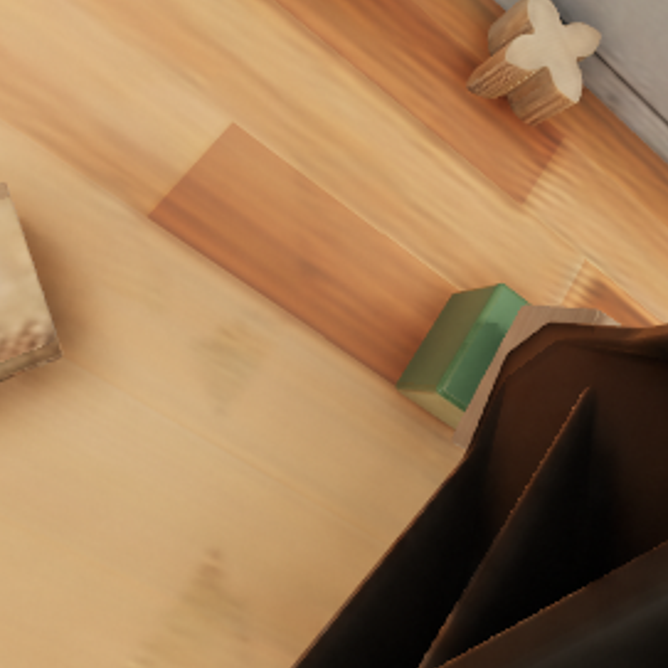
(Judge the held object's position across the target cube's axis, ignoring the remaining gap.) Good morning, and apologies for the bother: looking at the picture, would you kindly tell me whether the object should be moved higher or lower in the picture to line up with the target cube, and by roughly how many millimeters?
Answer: Higher, by 7 mm
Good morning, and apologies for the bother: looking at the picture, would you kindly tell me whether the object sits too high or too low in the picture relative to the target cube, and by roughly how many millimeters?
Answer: Too low, by 7 mm
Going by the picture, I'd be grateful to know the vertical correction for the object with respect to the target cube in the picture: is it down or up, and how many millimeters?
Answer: Up, 7 mm
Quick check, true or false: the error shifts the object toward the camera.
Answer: True
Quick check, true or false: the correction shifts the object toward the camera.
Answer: False
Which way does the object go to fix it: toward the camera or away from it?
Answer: Away from the camera, 5 mm.
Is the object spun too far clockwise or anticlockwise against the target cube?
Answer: anticlockwise
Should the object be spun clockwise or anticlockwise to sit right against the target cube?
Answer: clockwise
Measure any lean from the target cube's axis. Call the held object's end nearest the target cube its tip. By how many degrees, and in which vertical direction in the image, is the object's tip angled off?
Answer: 6° up
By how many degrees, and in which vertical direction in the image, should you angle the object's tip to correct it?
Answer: 6° down
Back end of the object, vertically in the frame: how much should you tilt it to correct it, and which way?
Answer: 6°, up
